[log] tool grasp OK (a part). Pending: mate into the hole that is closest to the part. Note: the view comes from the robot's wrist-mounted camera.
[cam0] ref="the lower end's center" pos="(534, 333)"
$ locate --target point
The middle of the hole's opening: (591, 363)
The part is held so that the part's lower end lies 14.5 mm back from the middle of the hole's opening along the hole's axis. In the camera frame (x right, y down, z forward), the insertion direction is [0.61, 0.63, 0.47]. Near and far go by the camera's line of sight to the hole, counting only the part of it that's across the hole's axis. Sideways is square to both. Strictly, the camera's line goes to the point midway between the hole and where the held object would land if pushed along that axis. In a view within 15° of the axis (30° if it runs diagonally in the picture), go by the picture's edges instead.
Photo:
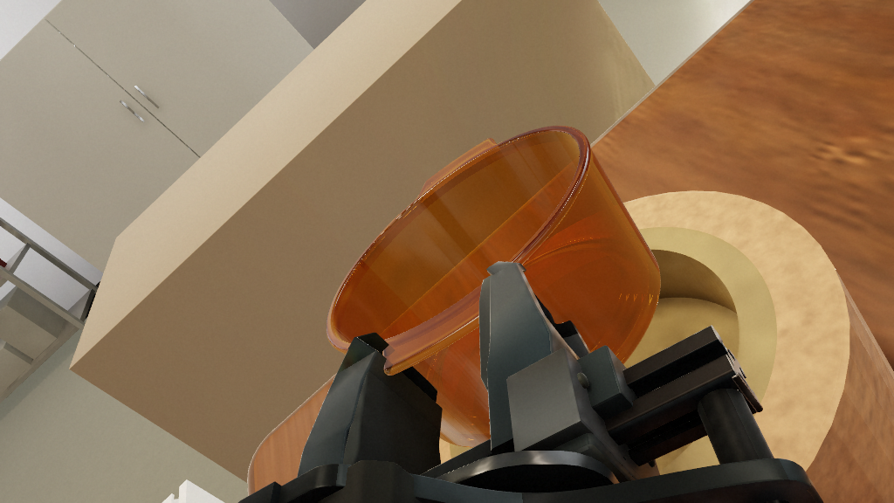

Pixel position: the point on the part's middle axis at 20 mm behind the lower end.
(493, 283)

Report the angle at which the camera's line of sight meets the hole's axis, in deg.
47

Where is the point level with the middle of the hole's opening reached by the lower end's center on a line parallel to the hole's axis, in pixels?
(562, 362)

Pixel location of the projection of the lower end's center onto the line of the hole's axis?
(563, 333)

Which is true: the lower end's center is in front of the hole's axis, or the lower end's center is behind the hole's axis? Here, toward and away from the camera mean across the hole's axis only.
behind

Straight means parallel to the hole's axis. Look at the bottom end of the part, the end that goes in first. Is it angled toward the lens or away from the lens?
toward

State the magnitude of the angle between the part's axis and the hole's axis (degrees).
8
